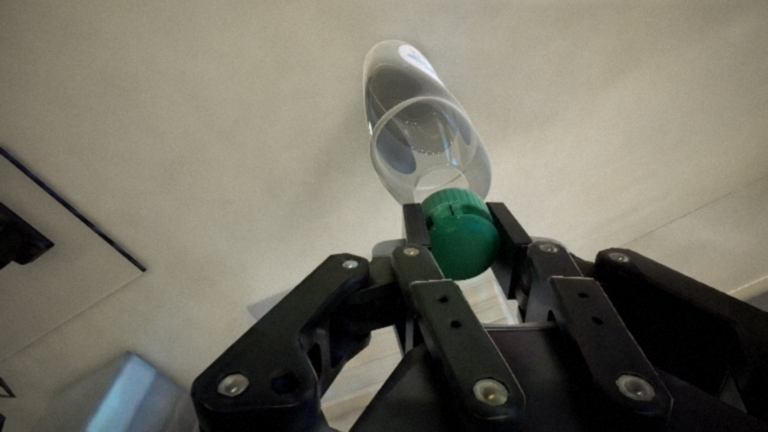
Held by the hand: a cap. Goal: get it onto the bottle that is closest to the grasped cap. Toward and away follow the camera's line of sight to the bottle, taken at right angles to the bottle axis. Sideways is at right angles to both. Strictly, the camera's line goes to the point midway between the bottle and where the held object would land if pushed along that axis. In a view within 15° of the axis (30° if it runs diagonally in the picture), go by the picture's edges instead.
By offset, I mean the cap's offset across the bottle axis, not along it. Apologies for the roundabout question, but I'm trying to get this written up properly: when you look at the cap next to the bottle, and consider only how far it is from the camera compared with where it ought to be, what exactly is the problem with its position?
It's too far from the camera
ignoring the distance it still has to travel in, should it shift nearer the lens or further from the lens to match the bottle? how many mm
nearer the lens, 5.1 mm
